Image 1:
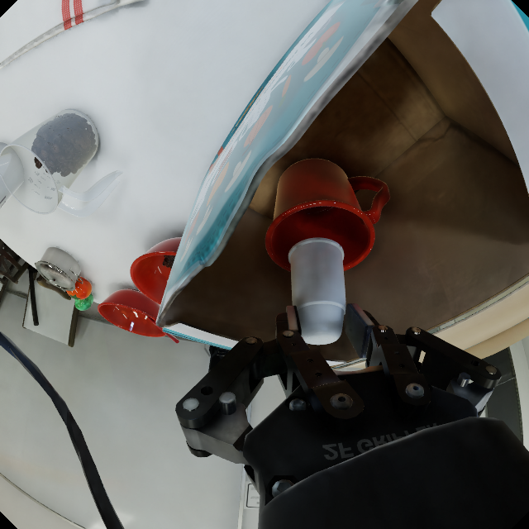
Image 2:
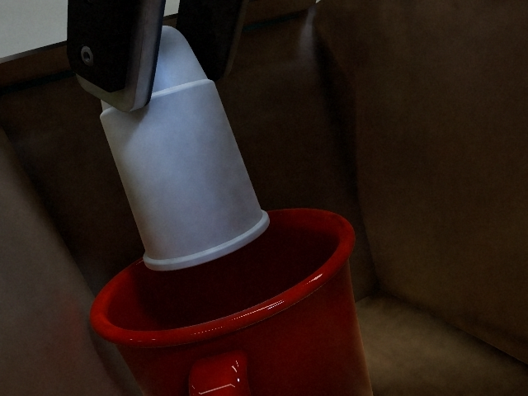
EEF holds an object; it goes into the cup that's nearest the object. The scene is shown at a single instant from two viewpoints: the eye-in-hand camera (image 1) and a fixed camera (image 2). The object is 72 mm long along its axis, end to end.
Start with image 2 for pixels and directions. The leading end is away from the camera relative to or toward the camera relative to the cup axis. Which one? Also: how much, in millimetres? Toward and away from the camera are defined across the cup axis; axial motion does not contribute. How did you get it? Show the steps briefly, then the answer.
Image 2: leading end at [209, 243], cup at [221, 257]
Image 1: leading end at [316, 254], cup at [320, 245]
Let g be the gap along the axis, d the offset away from image 2's camera, and s the offset to the right in image 2
s ≈ -2.4 mm
In image 2 it looks 6.3 mm out along the axis: 0.94 g + 0.34 d = 6.3
In image 1 it looks -4.7 mm across the axis (right is positive): -0.85 d - 0.52 s = -4.7
Solving: g = 4.2 mm, d = 7.0 mm
=> 7.0 mm away
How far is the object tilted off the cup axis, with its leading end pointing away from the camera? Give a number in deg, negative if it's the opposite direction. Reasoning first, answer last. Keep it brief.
If it were straight, the object would be seen about 73° from end-on
It's seen about 74° from end-on
Its tail end leans 74 - 73 = 1° away from the camera, so its leading end points toward the camera
=> -1
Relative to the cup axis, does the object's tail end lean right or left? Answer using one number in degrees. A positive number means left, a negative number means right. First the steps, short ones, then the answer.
Leading end at [209, 243]
50 mm back along its center line: [160, 104]
If it were straight, that would be at [161, 103]
The difference has a component of 1.7 px left
At about 3.11 px/mm, that's 1.7 / 3.11 = 0.5 mm
Its tail end leans asin(0.5 / 50) = 1° that way, so its leading end points right
=> 1
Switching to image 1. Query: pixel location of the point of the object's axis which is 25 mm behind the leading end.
[317, 280]
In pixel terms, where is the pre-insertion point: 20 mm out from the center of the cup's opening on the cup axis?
[322, 265]
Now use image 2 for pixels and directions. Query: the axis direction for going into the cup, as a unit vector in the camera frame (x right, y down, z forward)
[0.28, 0.93, 0.24]
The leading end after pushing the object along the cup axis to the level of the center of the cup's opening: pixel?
[212, 253]
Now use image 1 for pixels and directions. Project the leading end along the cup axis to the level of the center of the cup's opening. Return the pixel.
[315, 250]
